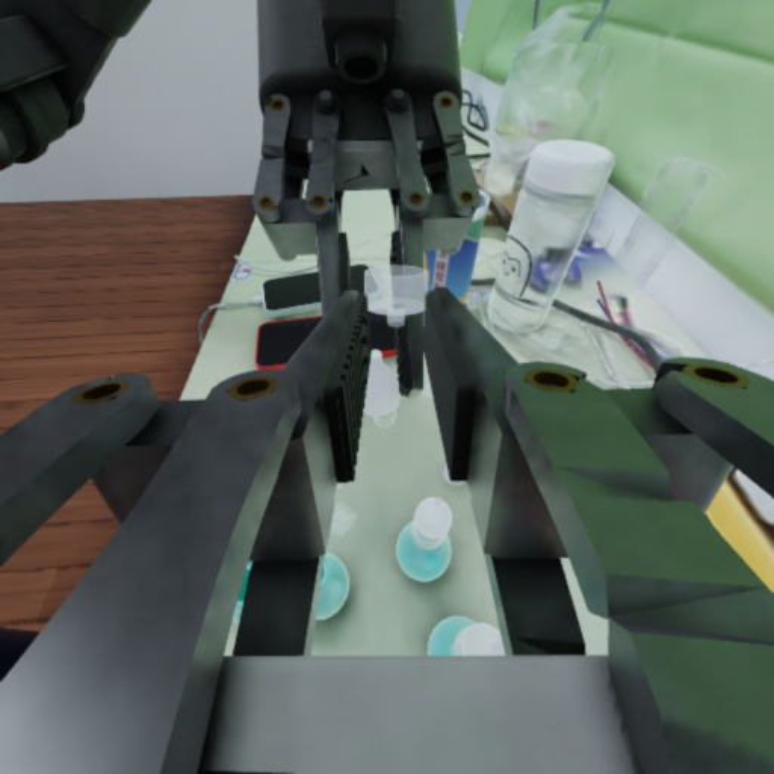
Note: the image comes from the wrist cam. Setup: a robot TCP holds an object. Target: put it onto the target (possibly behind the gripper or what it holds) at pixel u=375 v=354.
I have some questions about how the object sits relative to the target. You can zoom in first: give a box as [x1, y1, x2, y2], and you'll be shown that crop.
[290, 260, 450, 420]
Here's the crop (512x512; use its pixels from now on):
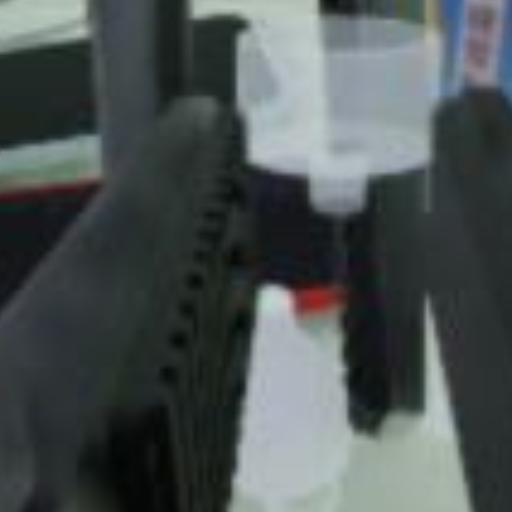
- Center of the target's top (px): x=272, y=300
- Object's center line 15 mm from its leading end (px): x=339, y=54
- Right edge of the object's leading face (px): x=364, y=205
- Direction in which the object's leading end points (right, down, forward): [0.00, 0.87, 0.49]
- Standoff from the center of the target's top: 15.2 mm
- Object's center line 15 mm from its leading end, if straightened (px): x=341, y=78
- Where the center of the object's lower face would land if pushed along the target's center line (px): x=335, y=310
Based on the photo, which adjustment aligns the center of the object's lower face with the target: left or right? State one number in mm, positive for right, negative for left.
-7.1
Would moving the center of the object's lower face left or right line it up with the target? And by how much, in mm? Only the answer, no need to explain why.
Left, 7.1 mm
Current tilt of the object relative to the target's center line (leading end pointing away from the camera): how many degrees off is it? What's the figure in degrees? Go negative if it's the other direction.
-21
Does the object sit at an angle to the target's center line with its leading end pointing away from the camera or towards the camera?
Towards
